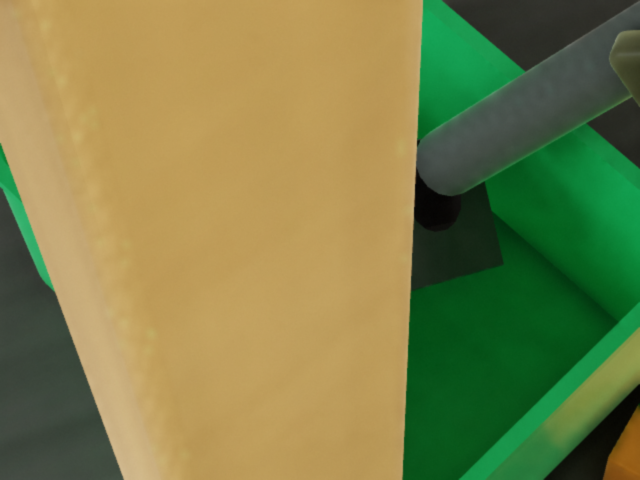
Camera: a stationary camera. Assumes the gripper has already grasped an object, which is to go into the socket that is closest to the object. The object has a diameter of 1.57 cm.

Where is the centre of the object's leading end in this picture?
x=442, y=165
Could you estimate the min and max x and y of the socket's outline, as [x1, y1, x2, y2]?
[405, 158, 461, 232]
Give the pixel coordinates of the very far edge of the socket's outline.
x=460, y=189
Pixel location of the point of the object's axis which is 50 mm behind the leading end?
x=559, y=95
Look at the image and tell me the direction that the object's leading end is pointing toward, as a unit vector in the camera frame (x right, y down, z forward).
[-0.46, 0.27, 0.85]
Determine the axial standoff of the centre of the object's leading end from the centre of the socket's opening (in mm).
5.8 mm
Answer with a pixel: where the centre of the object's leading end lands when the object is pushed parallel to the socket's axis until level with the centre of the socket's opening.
x=425, y=168
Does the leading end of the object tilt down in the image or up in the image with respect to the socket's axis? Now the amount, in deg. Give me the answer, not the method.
Down, 10°
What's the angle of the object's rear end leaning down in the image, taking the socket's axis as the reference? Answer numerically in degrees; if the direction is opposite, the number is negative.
-10
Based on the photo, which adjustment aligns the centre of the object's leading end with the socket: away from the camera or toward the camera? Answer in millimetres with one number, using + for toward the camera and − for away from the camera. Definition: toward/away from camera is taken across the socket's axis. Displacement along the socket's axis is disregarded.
-0.8
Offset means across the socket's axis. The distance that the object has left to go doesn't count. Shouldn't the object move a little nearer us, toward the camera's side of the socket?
No
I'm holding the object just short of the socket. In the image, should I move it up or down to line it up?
down
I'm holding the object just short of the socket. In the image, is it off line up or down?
up
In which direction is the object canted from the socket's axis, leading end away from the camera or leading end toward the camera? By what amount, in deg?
Away, 9°
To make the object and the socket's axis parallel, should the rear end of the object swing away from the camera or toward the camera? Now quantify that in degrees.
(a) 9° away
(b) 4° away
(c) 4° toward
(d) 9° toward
a
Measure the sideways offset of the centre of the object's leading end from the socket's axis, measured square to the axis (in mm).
6.4 mm
